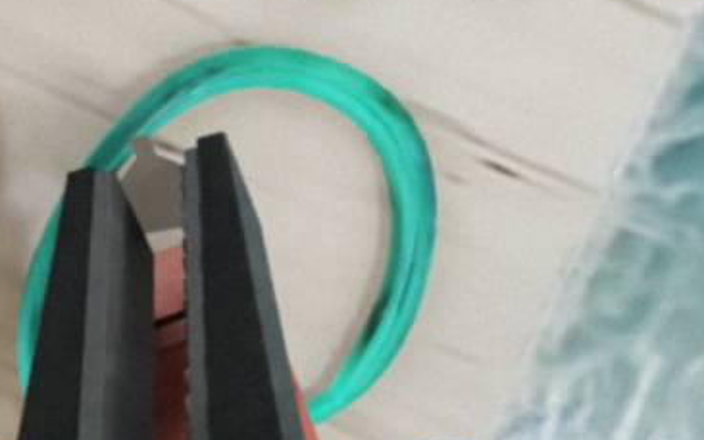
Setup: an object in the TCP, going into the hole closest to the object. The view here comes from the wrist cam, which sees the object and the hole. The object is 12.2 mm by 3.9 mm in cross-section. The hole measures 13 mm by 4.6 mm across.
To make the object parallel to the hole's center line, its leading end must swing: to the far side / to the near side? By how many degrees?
near side, 25 deg

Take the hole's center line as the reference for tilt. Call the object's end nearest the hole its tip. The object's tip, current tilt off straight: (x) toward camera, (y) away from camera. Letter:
y

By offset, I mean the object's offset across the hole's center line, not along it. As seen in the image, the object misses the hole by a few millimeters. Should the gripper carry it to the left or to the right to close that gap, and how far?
To the left, 2.3 mm

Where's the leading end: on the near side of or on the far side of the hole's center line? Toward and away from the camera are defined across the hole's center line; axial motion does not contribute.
near side

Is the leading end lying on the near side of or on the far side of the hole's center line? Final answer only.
near side

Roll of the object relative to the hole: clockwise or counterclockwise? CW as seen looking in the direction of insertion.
clockwise

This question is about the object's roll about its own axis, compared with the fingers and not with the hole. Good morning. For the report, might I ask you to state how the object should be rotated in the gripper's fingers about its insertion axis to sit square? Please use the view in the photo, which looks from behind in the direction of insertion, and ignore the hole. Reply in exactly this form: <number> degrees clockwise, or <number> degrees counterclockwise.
6 degrees counterclockwise
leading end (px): (175,235)
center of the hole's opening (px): (189,311)
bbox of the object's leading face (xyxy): [138, 220, 213, 249]
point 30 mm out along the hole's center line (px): (125,140)
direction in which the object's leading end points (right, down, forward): [0.33, 0.77, 0.55]
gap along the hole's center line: 0.0132 m
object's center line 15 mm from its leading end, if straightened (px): (143,147)
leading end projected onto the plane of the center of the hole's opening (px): (204,310)
